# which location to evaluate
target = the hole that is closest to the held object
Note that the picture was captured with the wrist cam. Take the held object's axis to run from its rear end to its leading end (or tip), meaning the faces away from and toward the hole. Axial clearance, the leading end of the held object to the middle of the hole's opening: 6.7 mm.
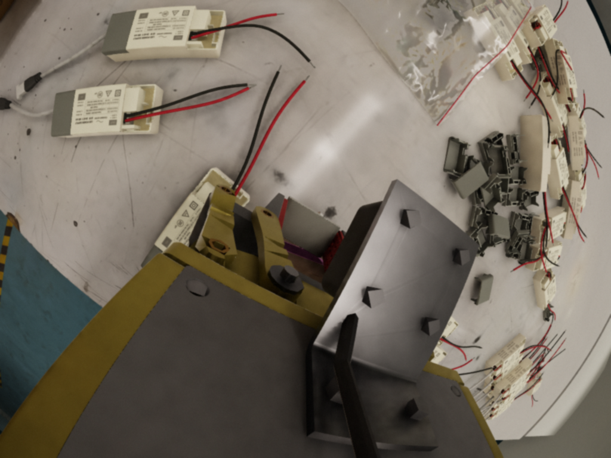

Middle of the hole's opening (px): (292, 248)
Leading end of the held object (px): (296, 241)
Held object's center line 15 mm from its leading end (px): (307, 222)
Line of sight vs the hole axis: 76.5°
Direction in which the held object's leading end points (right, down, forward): [-0.52, 0.83, 0.20]
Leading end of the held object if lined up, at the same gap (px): (296, 240)
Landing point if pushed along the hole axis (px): (292, 249)
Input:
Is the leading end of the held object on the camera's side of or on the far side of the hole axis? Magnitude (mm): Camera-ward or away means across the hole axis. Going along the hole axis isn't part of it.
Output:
Can't tell exactly from this view: probably between 6.0 mm to the camera's side and 8.0 mm to the far side. I'd look again from closer, or from another side.
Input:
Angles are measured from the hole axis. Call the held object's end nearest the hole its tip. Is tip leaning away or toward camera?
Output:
away
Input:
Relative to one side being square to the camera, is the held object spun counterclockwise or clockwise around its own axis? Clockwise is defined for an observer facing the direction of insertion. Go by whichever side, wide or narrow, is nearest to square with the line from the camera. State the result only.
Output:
Counterclockwise
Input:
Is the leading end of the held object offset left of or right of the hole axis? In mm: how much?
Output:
0.3 mm left
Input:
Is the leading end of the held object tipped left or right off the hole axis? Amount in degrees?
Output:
6.5° left
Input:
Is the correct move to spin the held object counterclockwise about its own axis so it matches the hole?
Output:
Yes
